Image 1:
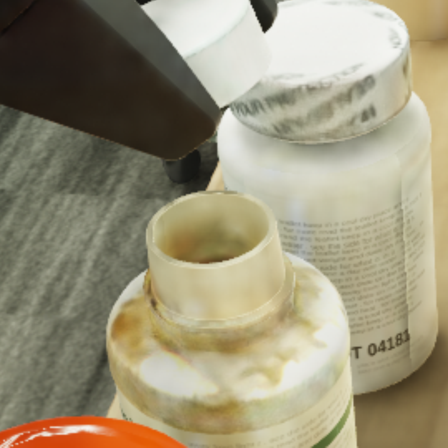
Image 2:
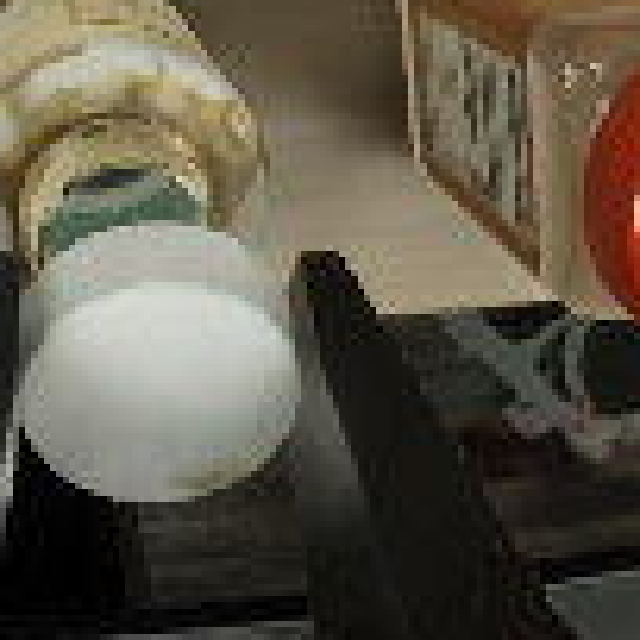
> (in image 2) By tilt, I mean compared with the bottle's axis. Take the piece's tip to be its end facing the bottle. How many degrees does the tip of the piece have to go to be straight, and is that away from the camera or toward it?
13°, away from the camera

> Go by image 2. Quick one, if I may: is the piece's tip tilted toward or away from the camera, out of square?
Toward

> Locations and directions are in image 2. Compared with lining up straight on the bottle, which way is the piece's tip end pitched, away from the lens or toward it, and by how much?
Toward the lens, 13°

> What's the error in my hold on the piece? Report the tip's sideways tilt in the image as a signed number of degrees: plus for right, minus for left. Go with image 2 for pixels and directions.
4°
